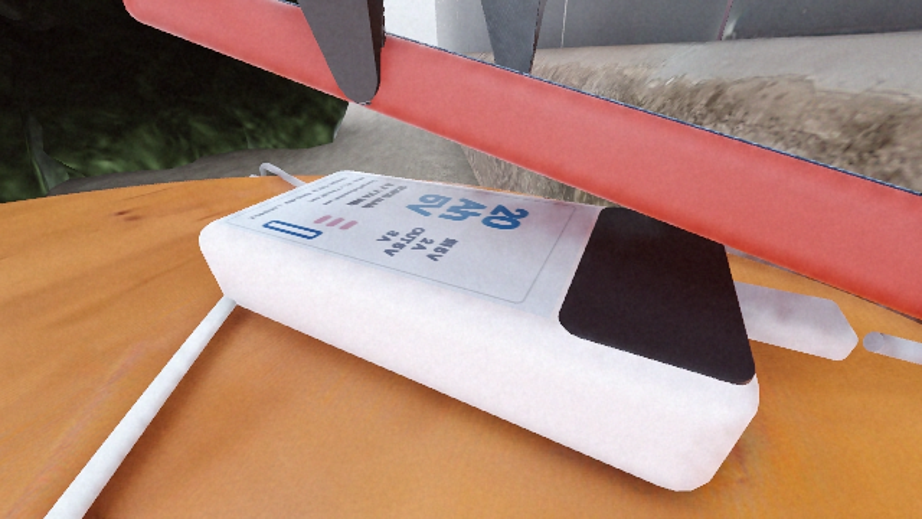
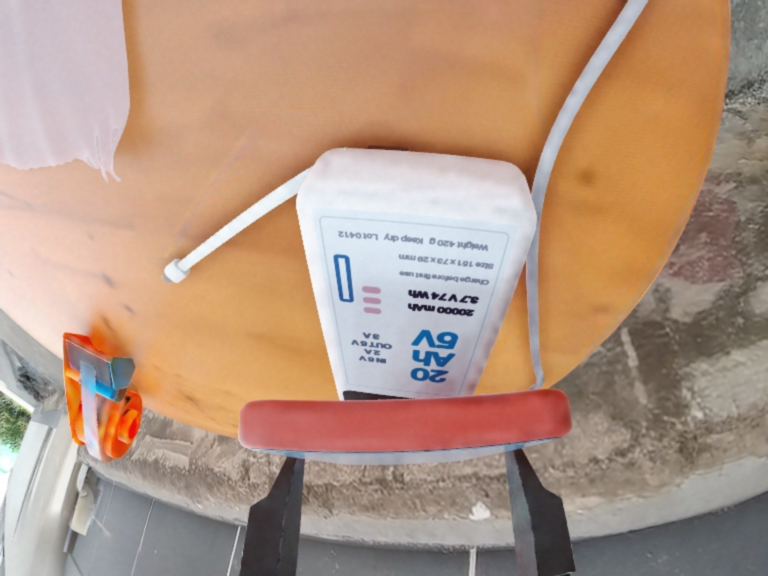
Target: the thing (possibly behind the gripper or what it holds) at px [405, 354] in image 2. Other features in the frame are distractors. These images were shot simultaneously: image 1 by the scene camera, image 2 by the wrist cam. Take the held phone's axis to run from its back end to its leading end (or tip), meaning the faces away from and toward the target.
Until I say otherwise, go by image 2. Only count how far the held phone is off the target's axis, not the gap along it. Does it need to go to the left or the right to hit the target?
left
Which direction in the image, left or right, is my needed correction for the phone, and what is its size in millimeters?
Left, 3.9 mm
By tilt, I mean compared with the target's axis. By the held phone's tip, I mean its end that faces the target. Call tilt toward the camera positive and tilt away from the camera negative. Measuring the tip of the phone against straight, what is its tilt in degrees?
+15°
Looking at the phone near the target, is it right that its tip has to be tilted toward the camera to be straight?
No
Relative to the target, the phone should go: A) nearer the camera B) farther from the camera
A
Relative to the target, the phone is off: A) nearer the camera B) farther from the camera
B
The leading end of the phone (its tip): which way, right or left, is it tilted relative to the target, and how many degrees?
Left, 9°
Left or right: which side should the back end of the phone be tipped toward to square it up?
Left
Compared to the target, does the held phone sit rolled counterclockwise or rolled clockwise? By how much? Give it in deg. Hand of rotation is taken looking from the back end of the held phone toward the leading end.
counterclockwise, 1°
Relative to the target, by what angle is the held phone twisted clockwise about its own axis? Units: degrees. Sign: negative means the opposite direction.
-1
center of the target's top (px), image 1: (443, 222)
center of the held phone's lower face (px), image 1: (522, 132)
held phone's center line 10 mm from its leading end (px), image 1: (537, 86)
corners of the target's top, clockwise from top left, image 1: (193, 226), (342, 167), (720, 219), (769, 402)
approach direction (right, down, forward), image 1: [0.04, 0.85, 0.52]
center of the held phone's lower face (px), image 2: (404, 434)
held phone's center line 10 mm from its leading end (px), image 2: (404, 458)
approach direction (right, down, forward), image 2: [0.14, -0.73, 0.67]
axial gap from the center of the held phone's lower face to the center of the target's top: 26.5 mm
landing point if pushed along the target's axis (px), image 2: (411, 380)
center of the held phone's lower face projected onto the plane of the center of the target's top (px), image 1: (517, 231)
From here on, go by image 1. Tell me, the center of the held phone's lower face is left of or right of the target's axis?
right
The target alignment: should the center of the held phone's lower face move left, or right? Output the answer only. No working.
left
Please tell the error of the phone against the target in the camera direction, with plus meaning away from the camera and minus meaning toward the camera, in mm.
-6.1 mm
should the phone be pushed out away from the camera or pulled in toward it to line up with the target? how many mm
pushed out away from the camera, 6.1 mm
